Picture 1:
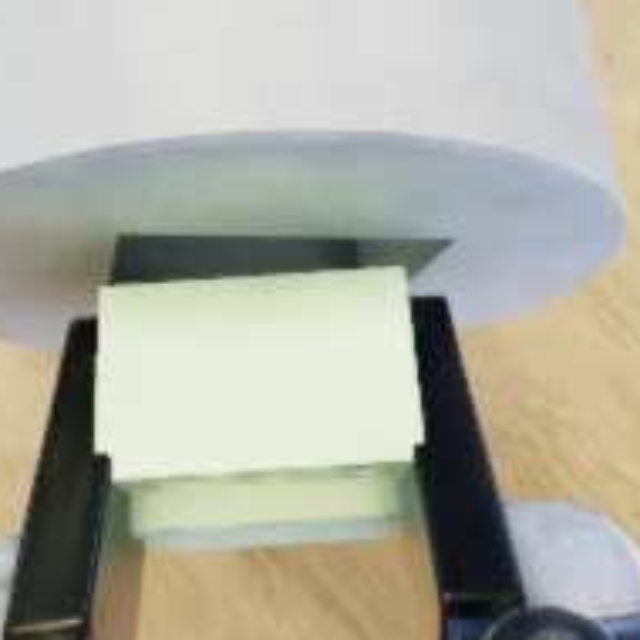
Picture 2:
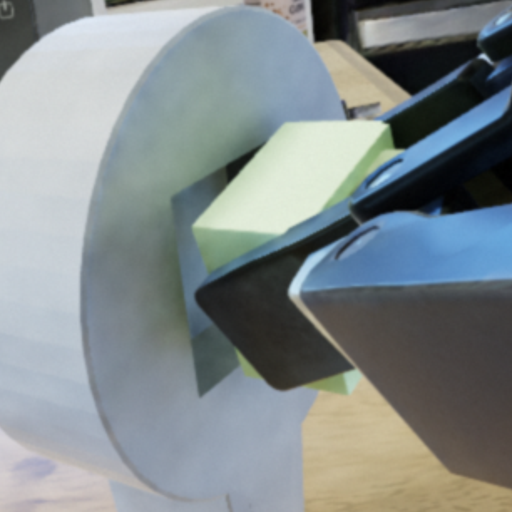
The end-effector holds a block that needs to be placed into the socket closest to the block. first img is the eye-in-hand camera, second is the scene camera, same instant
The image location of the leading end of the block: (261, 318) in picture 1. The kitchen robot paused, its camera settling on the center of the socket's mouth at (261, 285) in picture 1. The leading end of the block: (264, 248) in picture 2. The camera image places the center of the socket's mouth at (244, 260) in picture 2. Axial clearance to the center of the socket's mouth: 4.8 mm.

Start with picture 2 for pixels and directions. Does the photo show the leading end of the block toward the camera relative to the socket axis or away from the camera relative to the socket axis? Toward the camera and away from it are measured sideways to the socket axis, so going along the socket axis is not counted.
Toward
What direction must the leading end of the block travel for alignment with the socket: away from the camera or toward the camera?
Away
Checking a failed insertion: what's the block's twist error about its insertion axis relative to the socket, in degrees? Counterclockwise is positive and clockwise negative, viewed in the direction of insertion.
14°
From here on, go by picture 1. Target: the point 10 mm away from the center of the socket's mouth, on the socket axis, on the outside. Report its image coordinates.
(265, 367)
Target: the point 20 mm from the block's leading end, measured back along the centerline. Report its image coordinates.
(269, 498)
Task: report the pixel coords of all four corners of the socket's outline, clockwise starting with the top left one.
(117, 233), (457, 239), (363, 322), (102, 323)
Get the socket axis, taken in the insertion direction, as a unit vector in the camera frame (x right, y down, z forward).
[-0.06, -0.91, 0.42]
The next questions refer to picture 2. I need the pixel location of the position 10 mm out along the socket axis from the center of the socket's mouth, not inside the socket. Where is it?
(295, 266)
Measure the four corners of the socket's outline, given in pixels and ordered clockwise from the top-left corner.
(170, 196), (288, 129), (305, 311), (198, 399)
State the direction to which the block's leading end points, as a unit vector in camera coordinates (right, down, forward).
[-0.71, -0.09, 0.70]
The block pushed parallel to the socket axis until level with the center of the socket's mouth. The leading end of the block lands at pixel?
(240, 245)
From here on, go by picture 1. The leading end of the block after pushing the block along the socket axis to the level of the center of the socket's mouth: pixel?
(260, 278)
